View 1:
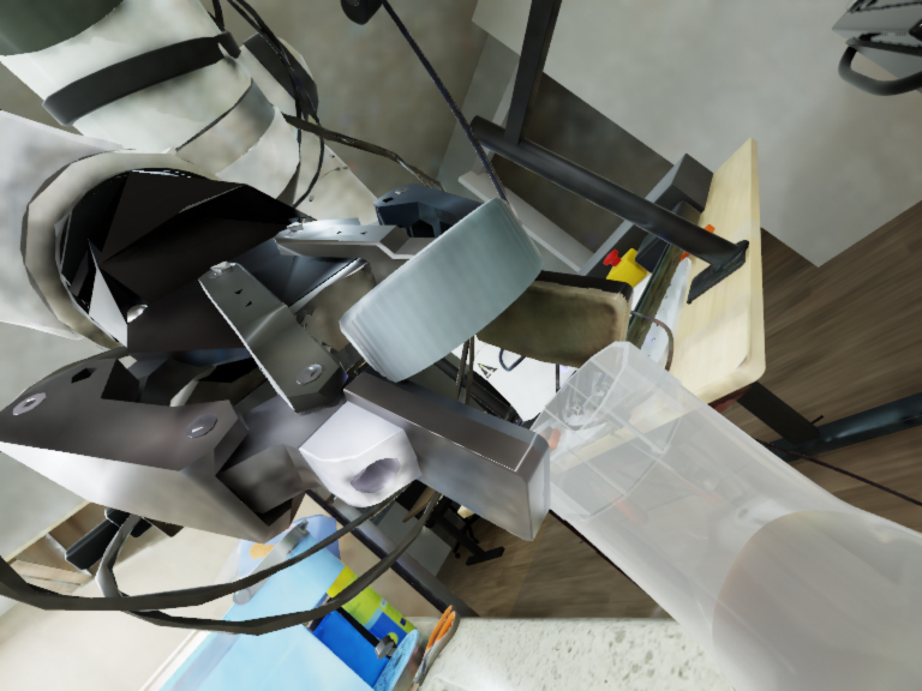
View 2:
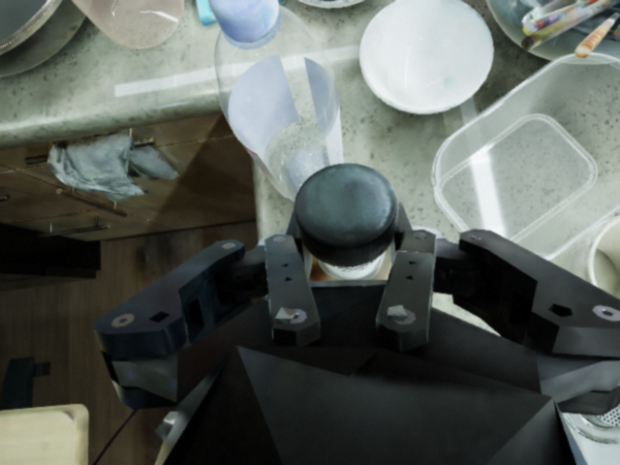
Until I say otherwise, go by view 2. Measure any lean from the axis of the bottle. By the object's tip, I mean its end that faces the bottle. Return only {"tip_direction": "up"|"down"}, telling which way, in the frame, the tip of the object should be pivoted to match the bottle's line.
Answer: {"tip_direction": "up"}
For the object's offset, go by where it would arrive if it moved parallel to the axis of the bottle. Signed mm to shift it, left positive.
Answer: -1 mm
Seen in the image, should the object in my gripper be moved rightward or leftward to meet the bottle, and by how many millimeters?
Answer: Rightward, 1 mm
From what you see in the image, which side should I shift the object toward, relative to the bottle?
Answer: The right
